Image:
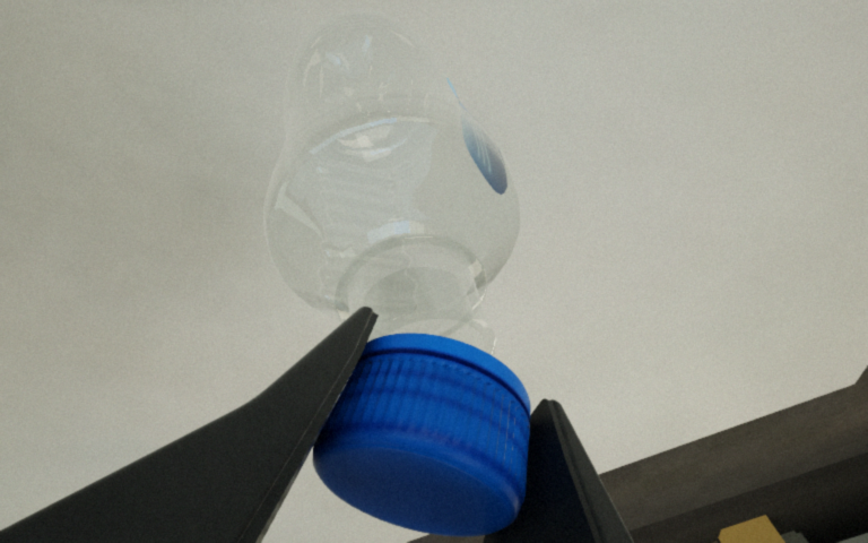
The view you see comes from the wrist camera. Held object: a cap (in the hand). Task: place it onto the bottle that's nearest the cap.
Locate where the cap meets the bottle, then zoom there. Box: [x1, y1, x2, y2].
[270, 220, 580, 530]
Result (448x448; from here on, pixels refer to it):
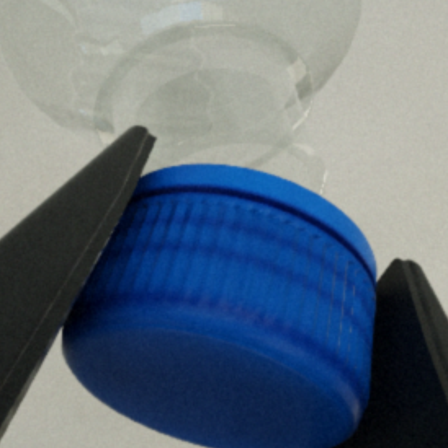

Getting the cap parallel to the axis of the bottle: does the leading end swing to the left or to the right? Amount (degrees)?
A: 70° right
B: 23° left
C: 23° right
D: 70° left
B

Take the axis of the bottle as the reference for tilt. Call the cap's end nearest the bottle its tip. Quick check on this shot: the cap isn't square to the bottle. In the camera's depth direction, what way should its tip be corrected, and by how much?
Toward the camera, 4°

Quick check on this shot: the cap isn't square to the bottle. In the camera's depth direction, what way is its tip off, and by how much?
Away from the camera, 4°

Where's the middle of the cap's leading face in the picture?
(238, 253)

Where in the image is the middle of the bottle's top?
(227, 202)

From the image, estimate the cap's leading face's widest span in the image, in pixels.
273 px

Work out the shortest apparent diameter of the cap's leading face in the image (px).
150 px

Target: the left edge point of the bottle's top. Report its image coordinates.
(124, 227)

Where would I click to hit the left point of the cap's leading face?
(114, 239)

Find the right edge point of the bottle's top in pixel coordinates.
(328, 179)

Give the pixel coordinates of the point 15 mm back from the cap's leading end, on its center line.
(207, 381)

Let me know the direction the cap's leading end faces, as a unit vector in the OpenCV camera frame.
[0.21, -0.64, 0.74]

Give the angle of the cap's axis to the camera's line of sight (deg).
58°

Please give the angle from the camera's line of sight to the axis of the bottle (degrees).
55°

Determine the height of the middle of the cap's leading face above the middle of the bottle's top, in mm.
7.7 mm

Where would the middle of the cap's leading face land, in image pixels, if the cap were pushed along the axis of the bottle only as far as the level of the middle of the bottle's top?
(226, 201)

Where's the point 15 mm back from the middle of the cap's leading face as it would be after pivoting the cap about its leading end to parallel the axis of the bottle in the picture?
(267, 383)
